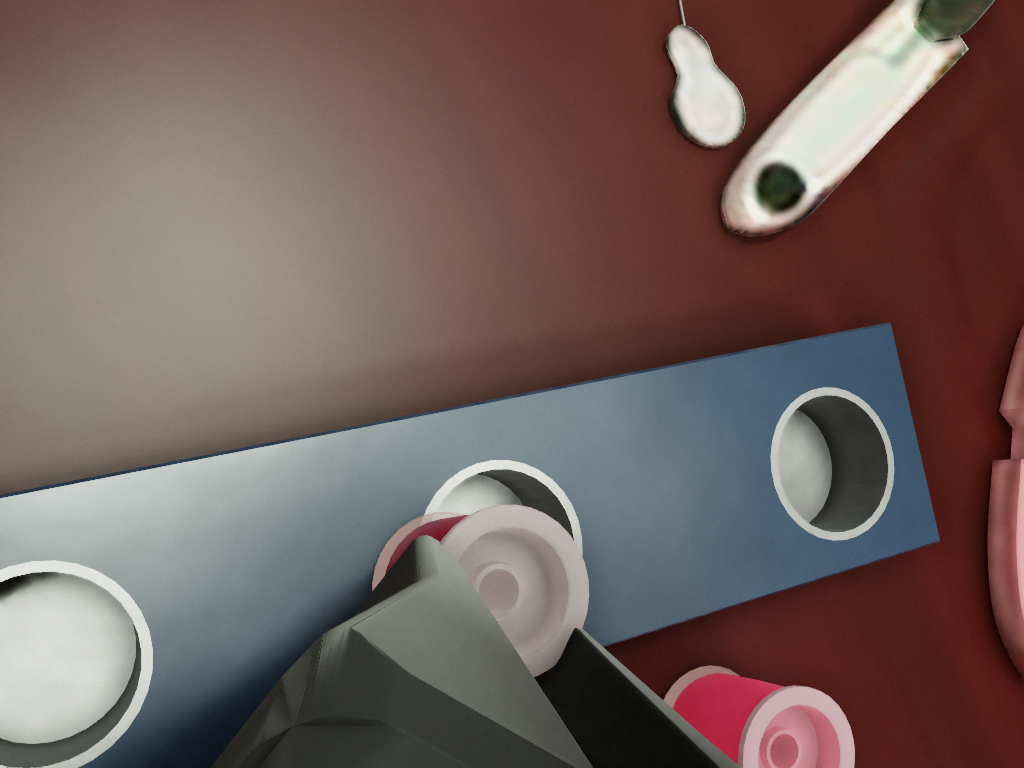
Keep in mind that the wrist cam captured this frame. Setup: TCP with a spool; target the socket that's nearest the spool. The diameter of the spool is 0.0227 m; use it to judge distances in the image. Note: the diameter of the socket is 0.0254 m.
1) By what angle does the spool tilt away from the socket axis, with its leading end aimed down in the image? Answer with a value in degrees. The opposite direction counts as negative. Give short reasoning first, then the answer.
Leading end at [442, 586]
20 mm back along its center line: [490, 590]
If it were straight, that would be at [489, 595]
The difference has a component of 4.8 px up in the image
At about 7.5 px/mm, that's 4.8 / 7.5 = 0.6 mm
Its back end leans asin(0.6 / 20) = 2° that way, so its leading end points down in the image
Final answer: 2

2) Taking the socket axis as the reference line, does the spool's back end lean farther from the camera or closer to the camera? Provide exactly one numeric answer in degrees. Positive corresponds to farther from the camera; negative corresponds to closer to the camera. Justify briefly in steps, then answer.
If it were straight, the spool would be seen about 19° from end-on
It's seen about 19° from end-on
Its back end leans 19 - 19 = 0°
Final answer: 0

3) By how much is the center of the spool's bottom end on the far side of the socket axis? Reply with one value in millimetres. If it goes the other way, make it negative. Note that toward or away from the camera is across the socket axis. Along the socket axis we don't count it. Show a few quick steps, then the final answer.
Leading end at [442, 586], socket at [502, 548]
Gap along the axis ≈ 1.4 mm
Pushed straight in, it lands at [439, 586]
Its miss has a component of 57.7 px closer to the camera
Scale that way ≈ 5.96 px/mm
Offset = 57.7 / 5.96 = 9.7 mm
Final answer: -9.7
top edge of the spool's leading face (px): [451, 512]
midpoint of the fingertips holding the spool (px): [474, 614]
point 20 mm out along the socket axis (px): [554, 552]
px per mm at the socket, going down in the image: 6.3
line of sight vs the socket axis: 22°
